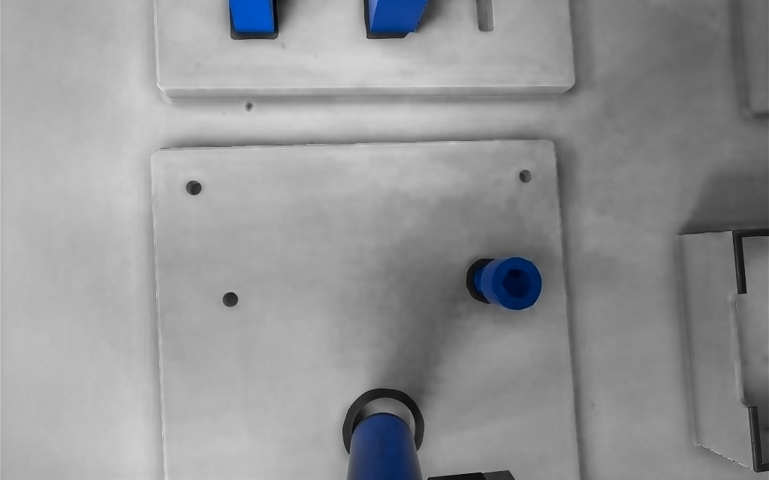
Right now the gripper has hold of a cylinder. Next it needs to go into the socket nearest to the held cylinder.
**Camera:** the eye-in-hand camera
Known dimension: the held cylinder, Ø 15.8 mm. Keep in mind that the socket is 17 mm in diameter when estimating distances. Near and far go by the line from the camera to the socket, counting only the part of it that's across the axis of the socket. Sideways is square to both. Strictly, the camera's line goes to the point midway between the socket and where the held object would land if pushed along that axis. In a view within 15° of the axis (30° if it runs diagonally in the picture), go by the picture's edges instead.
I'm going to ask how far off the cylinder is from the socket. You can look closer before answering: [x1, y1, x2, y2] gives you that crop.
[330, 350, 460, 480]
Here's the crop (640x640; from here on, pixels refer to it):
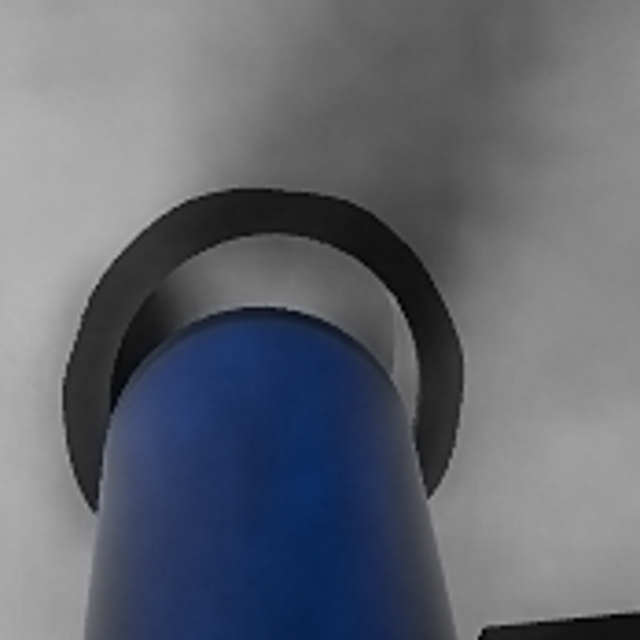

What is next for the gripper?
Swing the cylinder's back end 7° right, pivoting on its leading end. Move the cylinder 2 mm right. Then push it straight in.
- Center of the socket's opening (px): [267, 395]
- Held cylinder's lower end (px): [259, 460]
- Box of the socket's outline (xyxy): [109, 234, 421, 557]
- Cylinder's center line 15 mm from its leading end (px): [266, 602]
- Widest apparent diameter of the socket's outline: 329 px
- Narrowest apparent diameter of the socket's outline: 306 px
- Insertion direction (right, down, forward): [-0.15, 0.05, 0.99]
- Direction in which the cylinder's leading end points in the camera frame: [-0.03, 0.03, 1.00]
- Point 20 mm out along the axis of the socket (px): [331, 558]
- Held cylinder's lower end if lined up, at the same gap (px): [288, 449]
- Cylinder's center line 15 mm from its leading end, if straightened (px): [307, 596]
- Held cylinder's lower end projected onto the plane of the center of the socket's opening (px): [239, 406]
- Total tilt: 7°
